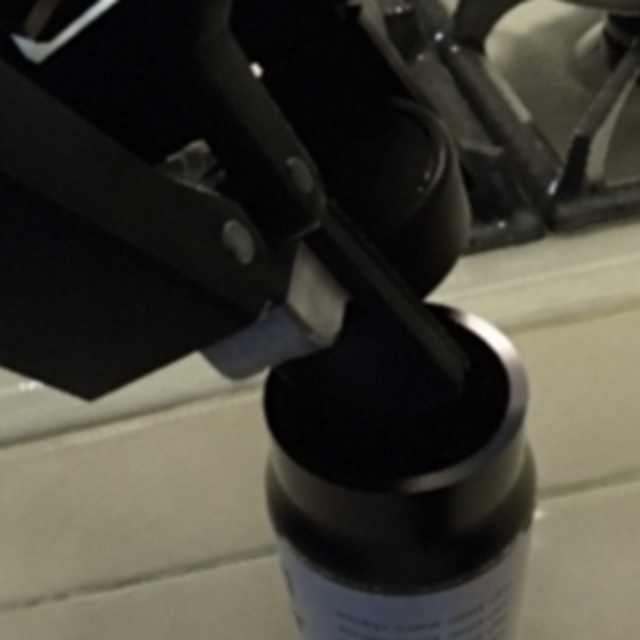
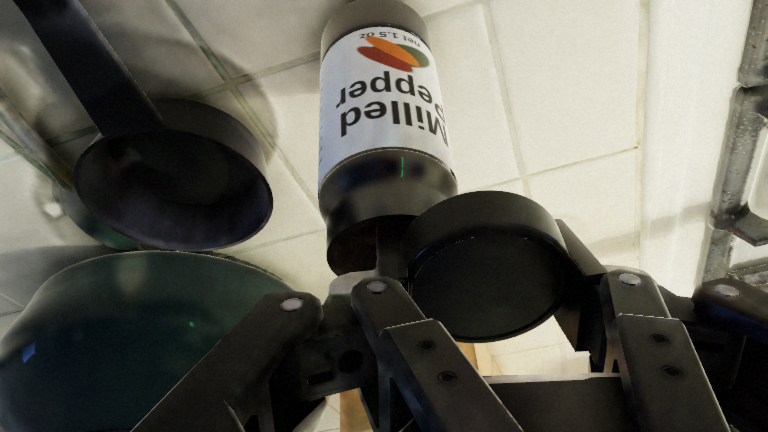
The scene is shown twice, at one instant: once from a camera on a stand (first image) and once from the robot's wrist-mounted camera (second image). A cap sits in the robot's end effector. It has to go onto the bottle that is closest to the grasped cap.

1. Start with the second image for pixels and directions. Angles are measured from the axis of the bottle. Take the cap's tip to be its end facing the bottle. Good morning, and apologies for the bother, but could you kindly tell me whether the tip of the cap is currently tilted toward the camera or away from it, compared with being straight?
Away

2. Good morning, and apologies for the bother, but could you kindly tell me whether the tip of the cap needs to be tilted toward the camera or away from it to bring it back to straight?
Toward

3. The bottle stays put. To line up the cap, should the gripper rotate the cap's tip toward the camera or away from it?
Rotate the tip 12° toward the camera.

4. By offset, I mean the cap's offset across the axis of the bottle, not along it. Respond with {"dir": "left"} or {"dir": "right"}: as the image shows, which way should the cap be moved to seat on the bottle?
{"dir": "left"}

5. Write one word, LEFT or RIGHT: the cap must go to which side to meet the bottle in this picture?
LEFT

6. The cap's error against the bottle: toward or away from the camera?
Toward

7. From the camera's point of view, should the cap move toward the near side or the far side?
Toward the far side.

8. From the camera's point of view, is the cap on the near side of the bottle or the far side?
The near side.
